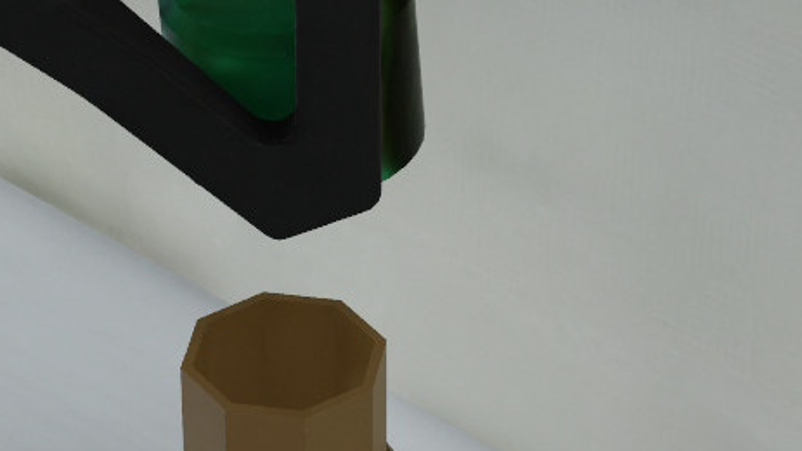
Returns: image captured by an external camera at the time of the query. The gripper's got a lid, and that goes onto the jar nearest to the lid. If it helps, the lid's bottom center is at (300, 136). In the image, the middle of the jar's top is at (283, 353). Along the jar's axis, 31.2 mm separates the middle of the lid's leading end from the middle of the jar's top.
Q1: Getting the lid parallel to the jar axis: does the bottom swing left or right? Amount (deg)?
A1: 3° left
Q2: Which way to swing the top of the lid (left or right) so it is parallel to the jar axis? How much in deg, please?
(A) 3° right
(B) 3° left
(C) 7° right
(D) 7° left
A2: A
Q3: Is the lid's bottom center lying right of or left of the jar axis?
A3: right
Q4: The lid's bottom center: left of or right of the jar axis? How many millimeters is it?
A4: 2.9 mm right
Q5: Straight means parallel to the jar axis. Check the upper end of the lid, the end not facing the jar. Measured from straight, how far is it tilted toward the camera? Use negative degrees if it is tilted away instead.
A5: -4°
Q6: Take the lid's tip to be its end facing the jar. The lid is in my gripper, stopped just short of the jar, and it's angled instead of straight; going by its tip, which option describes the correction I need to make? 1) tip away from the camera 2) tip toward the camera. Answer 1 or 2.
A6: 1
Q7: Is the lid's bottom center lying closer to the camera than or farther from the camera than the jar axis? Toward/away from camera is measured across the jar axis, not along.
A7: farther
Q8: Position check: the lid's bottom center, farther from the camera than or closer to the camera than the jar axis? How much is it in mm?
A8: 3.4 mm farther
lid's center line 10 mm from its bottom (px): (293, 67)
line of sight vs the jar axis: 52°
